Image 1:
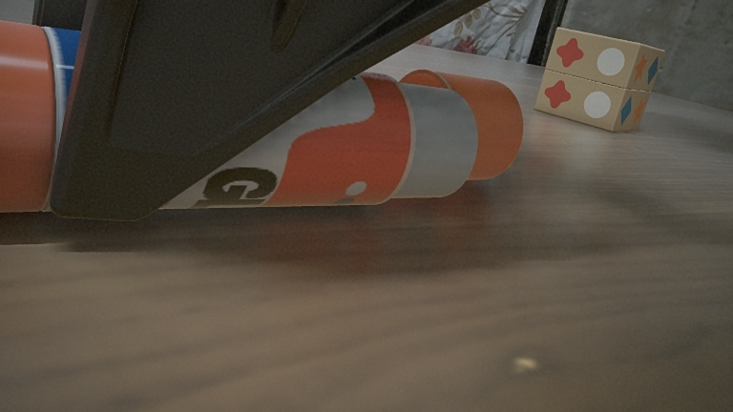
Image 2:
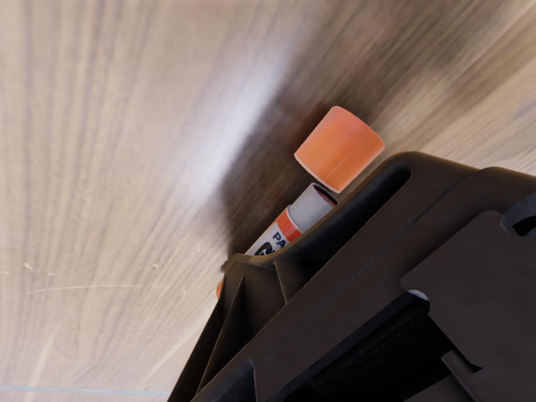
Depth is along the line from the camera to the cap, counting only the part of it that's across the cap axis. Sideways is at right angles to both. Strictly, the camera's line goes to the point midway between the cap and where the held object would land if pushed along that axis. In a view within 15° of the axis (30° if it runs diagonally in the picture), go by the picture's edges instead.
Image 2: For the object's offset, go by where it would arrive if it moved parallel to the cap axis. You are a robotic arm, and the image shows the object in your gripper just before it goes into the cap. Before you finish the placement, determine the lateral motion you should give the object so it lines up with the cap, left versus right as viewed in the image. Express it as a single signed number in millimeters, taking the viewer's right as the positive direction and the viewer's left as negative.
-12.9 mm
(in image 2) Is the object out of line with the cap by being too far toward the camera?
No
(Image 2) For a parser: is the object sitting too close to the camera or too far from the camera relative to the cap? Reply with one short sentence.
It is too far from the camera.
